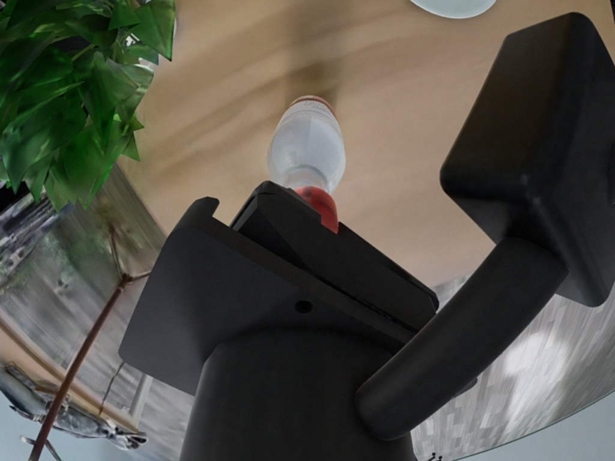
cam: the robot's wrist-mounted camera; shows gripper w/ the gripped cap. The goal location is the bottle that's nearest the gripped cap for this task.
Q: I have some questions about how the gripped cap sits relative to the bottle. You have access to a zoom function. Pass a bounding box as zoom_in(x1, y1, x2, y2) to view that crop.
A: zoom_in(260, 140, 380, 260)
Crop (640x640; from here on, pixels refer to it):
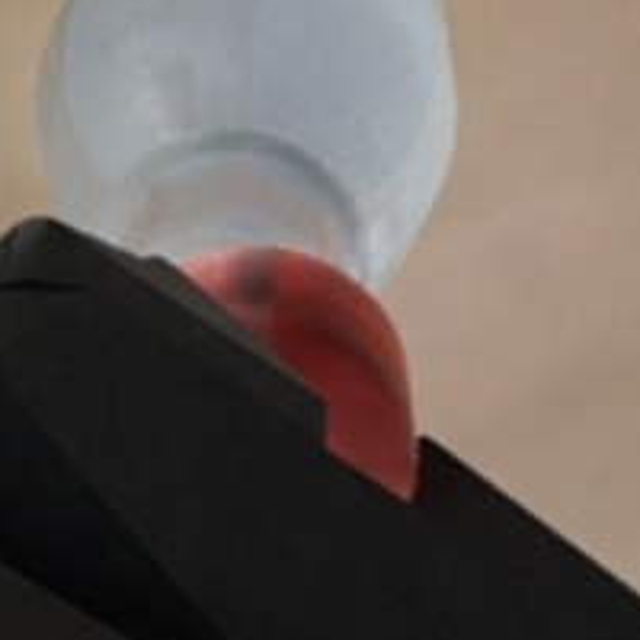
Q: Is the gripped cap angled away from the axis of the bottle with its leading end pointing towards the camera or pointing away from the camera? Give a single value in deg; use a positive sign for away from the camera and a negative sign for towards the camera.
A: 0
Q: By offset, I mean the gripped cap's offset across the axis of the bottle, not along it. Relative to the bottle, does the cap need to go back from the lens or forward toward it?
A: Forward toward the lens, 4 mm.
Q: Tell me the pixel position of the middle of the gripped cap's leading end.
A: (256, 390)
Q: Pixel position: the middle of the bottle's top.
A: (225, 319)
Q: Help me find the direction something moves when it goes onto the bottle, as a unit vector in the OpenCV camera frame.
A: [0.02, -0.54, 0.84]
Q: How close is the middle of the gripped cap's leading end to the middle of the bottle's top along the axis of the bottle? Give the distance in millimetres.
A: 9 mm
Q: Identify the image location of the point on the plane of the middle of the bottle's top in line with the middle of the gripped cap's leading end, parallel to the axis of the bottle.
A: (257, 350)
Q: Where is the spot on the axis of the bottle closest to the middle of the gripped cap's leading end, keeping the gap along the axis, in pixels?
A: (222, 358)
